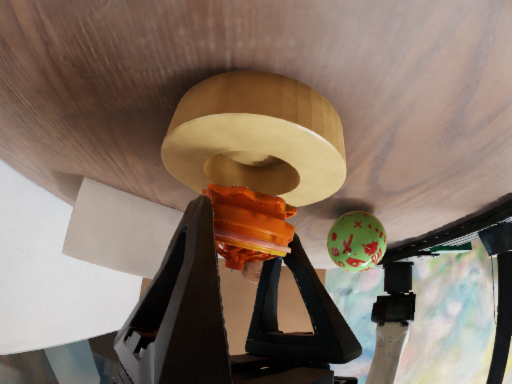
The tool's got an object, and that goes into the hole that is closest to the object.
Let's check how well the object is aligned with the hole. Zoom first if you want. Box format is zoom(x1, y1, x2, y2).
zoom(130, 120, 330, 320)
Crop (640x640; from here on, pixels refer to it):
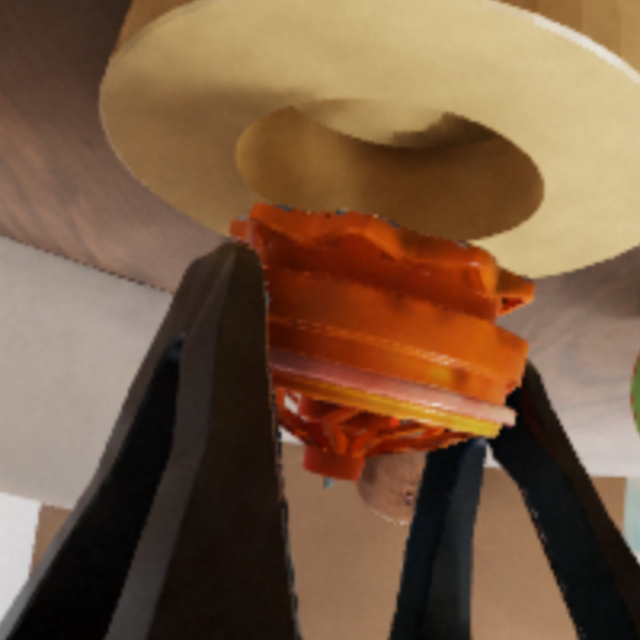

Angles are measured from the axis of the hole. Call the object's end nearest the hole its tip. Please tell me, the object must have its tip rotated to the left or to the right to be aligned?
To the left.

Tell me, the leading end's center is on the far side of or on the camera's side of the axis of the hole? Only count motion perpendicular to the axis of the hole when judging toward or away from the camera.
camera's side

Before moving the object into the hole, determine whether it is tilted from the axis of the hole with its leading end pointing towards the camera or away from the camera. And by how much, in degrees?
towards, 8.4°

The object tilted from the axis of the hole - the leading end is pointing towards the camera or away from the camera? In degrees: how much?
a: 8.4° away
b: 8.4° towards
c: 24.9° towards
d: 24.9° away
b

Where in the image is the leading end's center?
(382,256)

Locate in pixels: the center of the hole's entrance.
(388,184)

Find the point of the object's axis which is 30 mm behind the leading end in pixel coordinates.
(337,440)

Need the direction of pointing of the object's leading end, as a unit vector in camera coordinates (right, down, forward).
[0.22, -0.94, 0.25]

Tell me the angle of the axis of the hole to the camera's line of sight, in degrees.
63.9°

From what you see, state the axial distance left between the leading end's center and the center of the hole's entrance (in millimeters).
14.7 mm

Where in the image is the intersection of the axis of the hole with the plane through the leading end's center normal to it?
(377,263)

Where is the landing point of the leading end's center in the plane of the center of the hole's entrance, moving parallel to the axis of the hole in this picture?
(393,175)

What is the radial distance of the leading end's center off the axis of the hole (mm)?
3.8 mm
